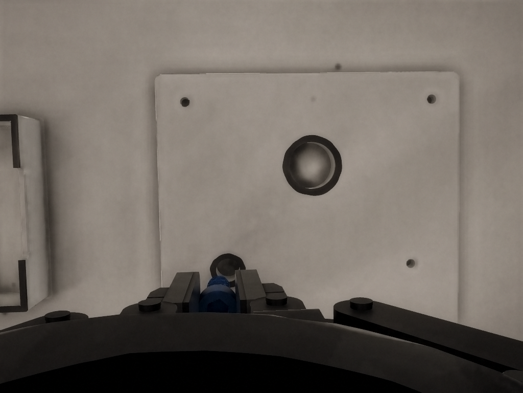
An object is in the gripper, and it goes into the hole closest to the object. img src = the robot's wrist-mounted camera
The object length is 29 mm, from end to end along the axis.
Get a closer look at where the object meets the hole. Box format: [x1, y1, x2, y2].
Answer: [180, 210, 280, 310]
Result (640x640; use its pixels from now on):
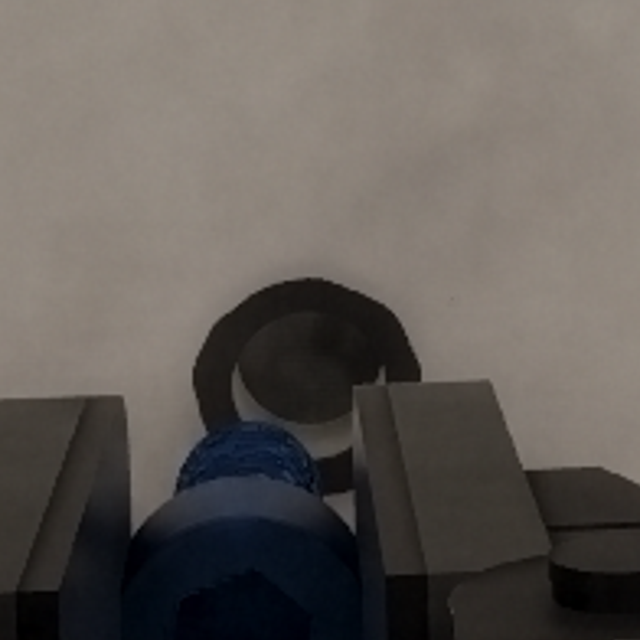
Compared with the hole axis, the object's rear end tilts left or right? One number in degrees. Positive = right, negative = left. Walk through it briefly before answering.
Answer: Leading end at (249, 492)
20 mm back along its center line: (245, 596)
If it were straight, that would be at (239, 592)
The difference has a component of 5.7 px right
At about 20.27 px/mm, that's 5.7 / 20.27 = 0.3 mm
Its rear end leans asin(0.3 / 20) = 1° that way, so its leading end points left
=> 1
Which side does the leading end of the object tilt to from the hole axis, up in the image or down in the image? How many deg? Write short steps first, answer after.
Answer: Leading end at (249, 492)
20 mm back along its center line: (245, 596)
If it were straight, that would be at (239, 592)
The difference has a component of 3.5 px down in the image
At about 19.87 px/mm, that's 3.5 / 19.87 = 0.2 mm
Its rear end leans asin(0.2 / 20) = 1° that way, so its leading end points up in the image
=> 1° up
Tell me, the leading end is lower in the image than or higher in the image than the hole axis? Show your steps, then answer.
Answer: Leading end at (249, 492), hole at (308, 387)
Gap along the axis ≈ 4.9 mm
Pushed straight in, it lands at (251, 471)
Its miss has a component of 83.2 px down in the image
Scale that way ≈ 17.19 px/mm
Offset = 83.2 / 17.19 = 4.8 mm
=> Lower
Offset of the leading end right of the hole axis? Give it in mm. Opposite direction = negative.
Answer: -3.3
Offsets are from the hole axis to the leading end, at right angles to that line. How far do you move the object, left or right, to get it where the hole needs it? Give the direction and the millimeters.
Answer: 3.3 mm right
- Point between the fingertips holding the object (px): (243, 635)
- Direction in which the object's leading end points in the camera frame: [-0.08, -0.07, 0.99]
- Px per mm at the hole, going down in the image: 17.2
